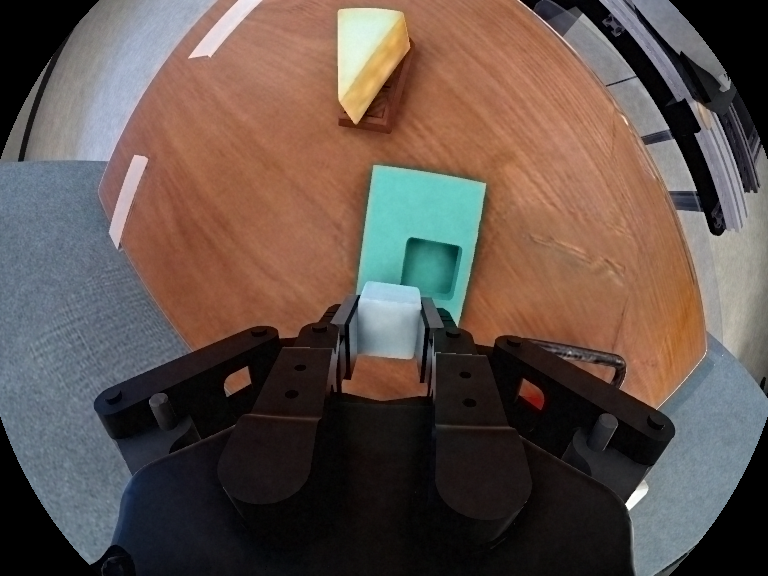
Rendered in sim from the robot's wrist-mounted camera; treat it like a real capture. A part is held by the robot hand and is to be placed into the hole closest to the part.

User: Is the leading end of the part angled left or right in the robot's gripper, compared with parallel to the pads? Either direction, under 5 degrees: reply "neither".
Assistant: neither
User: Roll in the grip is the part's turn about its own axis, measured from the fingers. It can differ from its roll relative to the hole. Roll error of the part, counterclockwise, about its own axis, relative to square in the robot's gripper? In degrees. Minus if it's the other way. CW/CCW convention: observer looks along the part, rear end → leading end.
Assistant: -5
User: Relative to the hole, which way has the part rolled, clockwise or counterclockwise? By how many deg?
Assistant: counterclockwise, 1 degree
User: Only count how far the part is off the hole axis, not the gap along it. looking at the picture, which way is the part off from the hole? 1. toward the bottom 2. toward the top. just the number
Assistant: 1
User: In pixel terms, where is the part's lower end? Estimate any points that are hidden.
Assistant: [389, 310]
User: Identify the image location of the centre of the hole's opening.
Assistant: [430, 270]
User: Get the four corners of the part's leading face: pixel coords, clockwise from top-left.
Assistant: [365, 279], [420, 286], [411, 338], [360, 331]
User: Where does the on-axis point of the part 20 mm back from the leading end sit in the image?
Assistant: [388, 328]
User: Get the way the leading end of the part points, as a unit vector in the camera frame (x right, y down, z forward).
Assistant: [0.04, -0.28, 0.96]
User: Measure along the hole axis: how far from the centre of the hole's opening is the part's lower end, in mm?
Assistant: Hard to tell when looking along the axis: about 20 to 36 mm. A side view would settle it.
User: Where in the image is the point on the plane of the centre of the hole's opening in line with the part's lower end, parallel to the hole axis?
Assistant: [393, 295]
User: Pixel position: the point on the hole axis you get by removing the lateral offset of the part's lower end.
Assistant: [432, 280]
